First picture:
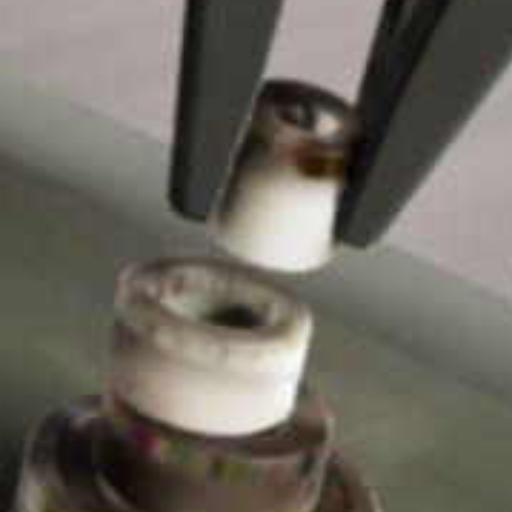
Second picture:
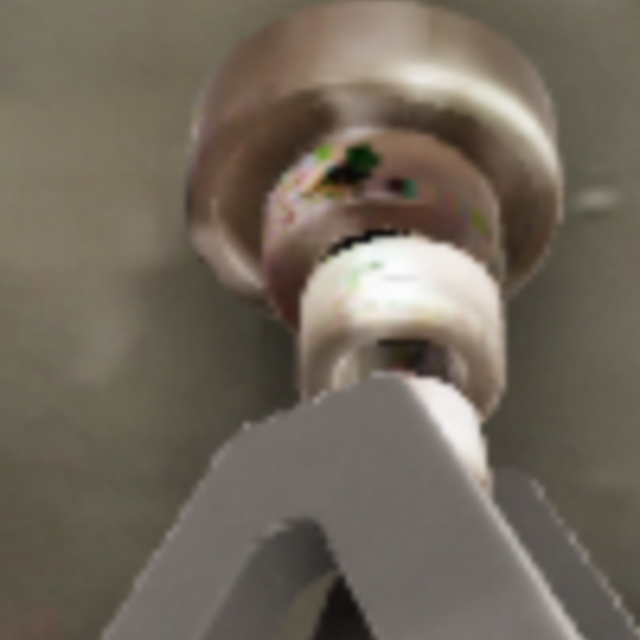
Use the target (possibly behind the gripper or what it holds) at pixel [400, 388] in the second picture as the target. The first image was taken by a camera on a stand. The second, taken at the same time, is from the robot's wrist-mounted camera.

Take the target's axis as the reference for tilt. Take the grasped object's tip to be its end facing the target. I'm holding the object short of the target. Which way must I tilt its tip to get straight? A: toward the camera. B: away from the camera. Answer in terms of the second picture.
A
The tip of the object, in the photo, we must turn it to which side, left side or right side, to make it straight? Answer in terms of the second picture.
right
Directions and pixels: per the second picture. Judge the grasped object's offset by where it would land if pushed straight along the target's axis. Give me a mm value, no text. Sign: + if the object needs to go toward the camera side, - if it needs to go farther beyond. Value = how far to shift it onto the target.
-2.9
